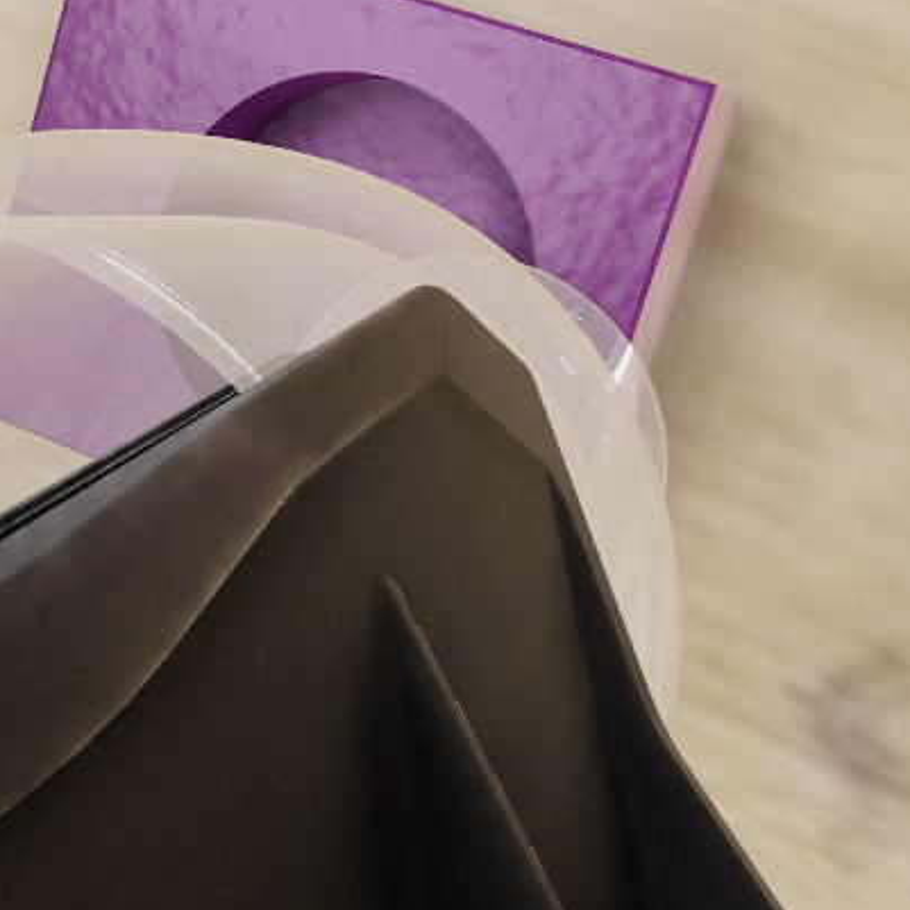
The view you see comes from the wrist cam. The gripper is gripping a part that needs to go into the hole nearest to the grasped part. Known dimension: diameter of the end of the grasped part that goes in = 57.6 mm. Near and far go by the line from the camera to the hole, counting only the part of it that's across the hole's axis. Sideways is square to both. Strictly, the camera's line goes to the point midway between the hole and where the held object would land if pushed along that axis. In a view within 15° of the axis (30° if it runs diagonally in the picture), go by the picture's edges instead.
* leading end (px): (468, 452)
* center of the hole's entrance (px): (337, 274)
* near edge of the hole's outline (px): (519, 194)
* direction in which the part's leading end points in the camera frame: [0.34, -0.05, 0.94]
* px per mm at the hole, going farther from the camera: 6.3
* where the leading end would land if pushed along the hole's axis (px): (471, 450)
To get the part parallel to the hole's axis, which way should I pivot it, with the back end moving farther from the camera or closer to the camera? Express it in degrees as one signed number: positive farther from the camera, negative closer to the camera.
-1
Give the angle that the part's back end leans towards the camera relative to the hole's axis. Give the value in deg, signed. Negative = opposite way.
-1
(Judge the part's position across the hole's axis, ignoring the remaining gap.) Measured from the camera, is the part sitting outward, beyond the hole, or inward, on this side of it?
Inward
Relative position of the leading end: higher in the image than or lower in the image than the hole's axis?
lower
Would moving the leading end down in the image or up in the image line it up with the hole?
up
